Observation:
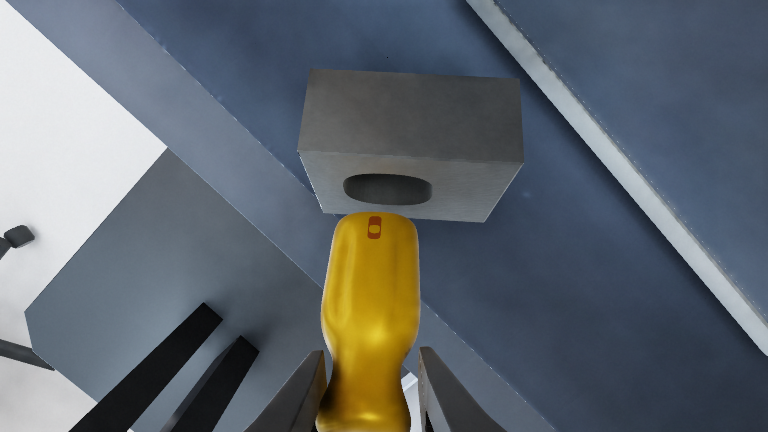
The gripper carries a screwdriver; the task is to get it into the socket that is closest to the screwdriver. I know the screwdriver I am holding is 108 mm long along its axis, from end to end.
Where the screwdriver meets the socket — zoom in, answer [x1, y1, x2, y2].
[190, 62, 560, 432]
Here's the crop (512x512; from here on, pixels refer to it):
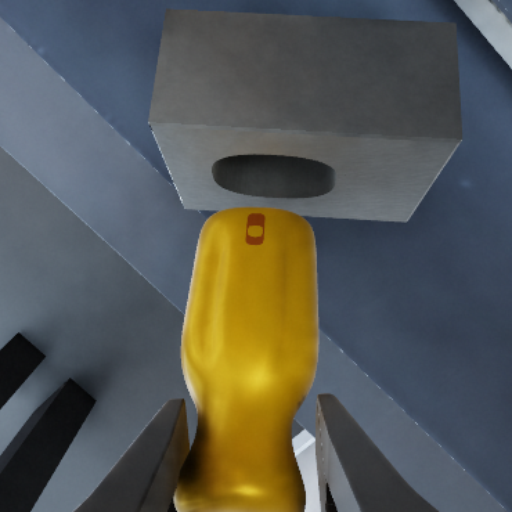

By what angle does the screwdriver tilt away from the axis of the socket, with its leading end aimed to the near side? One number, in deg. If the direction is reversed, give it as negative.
-23

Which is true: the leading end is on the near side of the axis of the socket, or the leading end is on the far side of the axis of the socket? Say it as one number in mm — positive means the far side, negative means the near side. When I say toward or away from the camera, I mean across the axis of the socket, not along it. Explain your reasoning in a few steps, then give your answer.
Leading end at (258, 232), socket at (274, 178)
Gap along the axis ≈ 10.2 mm
Pushed straight in, it lands at (261, 192)
Its miss has a component of 15.3 px to the far side
Scale that way ≈ 1.64 px/mm
Offset = 15.3 / 1.64 = 9.3 mm
Answer: 9.3
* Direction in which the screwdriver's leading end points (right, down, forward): [0.04, -0.73, 0.68]
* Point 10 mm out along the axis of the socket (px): (271, 219)
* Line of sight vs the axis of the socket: 66°
